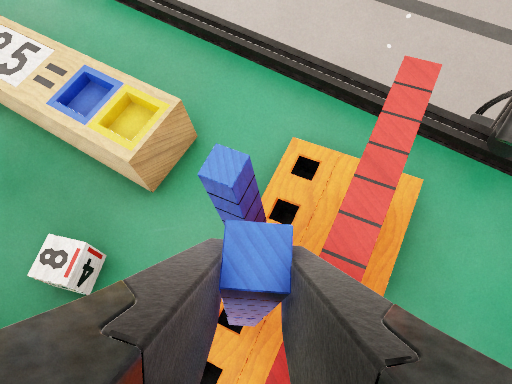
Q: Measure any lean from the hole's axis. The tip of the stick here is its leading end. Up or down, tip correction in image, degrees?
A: Down 5°

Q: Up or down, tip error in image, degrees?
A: Up 5°

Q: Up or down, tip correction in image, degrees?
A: Down 5°

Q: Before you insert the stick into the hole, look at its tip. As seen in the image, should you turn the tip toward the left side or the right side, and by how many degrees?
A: The right side, 10 degrees

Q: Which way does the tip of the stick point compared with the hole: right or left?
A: Left

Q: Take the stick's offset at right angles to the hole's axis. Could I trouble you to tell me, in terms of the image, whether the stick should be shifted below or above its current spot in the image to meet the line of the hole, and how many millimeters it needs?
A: Above, 1.6 mm

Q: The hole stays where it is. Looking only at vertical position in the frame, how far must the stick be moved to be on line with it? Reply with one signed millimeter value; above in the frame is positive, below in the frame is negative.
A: +1.6 mm

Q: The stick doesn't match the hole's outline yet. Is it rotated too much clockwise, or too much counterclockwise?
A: It's rotated too much counterclockwise.

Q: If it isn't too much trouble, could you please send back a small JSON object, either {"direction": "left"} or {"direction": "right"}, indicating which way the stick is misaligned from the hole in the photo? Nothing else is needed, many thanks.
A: {"direction": "right"}

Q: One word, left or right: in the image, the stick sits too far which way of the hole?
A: right
